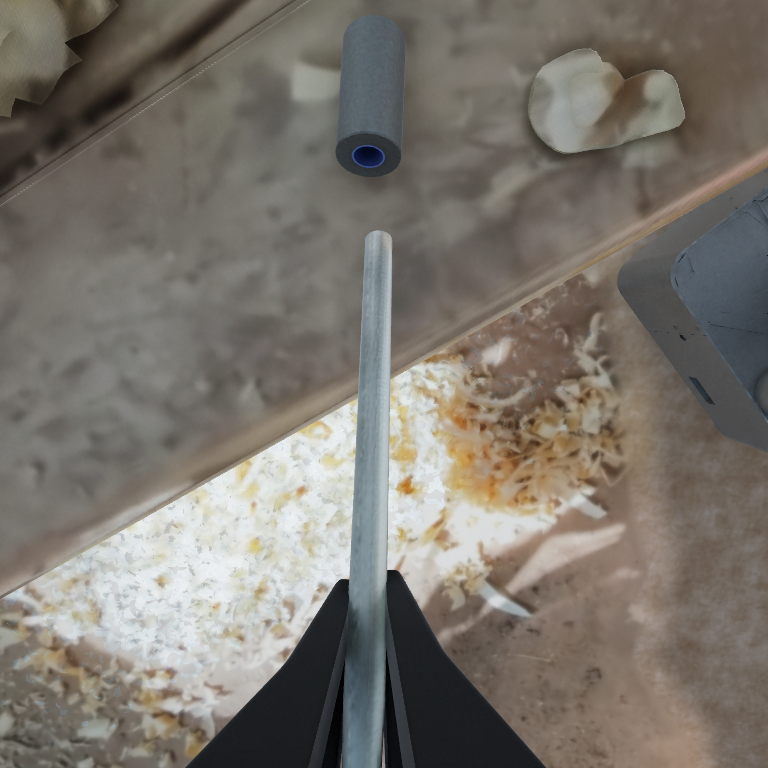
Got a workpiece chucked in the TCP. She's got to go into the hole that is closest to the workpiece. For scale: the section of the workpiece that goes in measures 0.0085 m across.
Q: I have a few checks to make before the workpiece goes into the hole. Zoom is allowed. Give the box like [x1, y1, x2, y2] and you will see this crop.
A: [240, 110, 520, 390]
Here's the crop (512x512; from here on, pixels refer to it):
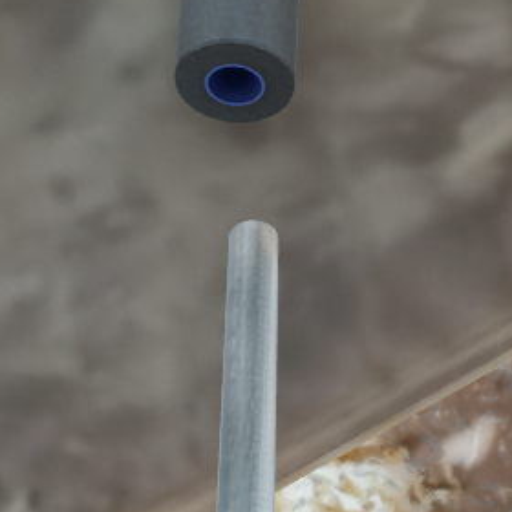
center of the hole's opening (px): [234, 85]
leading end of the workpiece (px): [253, 235]
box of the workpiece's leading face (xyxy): [229, 216, 278, 252]
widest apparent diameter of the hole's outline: 54 px
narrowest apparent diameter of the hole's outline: 36 px
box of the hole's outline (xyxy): [207, 66, 261, 103]
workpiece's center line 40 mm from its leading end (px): [246, 439]
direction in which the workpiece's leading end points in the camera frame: [0.02, -0.90, 0.44]
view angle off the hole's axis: 54°
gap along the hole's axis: 27.9 mm
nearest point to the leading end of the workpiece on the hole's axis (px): [226, 233]
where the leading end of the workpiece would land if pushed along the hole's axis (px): [261, 86]
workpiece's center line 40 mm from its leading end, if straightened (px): [242, 465]

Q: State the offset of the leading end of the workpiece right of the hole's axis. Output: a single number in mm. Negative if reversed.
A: 4.6

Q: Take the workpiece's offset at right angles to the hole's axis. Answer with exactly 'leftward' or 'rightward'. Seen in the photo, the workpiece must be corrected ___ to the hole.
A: leftward

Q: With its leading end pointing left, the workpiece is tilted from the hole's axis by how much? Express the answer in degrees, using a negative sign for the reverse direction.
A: 0

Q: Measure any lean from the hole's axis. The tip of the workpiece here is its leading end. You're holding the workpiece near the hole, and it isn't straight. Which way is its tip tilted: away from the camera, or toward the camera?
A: away

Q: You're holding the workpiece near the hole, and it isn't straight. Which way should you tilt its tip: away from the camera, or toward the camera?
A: toward
